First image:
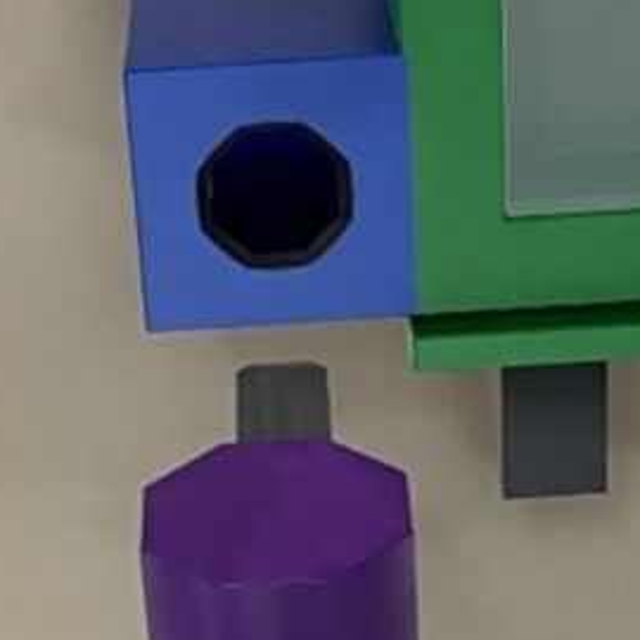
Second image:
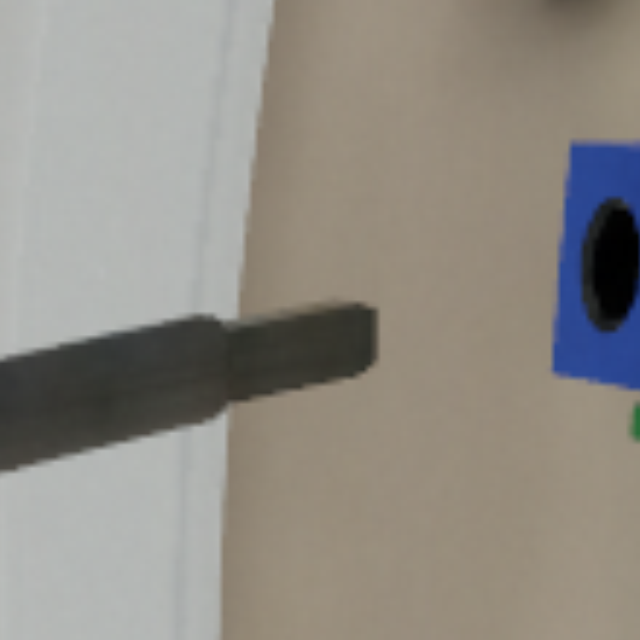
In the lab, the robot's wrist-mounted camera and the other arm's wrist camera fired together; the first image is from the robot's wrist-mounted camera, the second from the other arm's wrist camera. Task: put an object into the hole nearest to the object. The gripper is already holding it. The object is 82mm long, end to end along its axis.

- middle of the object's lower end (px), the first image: [282, 392]
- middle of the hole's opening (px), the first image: [274, 196]
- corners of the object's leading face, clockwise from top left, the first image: [239, 359], [319, 354], [323, 424], [245, 428]
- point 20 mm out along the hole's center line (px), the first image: [279, 272]
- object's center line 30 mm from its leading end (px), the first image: [290, 579]
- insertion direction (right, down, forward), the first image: [-0.01, -0.45, 0.89]
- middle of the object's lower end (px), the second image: [367, 333]
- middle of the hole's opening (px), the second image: [609, 265]
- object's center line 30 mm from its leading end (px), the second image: [146, 380]
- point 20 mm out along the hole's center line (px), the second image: [476, 275]
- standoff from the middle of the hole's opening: 35 mm
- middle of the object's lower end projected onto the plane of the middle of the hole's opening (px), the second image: [604, 310]
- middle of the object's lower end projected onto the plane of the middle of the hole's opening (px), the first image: [273, 246]
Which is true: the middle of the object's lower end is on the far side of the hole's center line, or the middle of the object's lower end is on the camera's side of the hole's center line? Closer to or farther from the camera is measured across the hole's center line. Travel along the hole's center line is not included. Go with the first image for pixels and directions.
far side
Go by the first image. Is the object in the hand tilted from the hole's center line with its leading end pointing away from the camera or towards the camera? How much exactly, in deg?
towards, 4 degrees
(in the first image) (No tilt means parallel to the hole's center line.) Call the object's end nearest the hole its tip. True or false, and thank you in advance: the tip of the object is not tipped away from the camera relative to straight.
True
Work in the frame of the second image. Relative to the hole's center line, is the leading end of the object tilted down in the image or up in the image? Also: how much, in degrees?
up, 4 degrees
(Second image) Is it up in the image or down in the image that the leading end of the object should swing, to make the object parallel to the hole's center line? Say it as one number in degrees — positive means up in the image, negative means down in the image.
-4
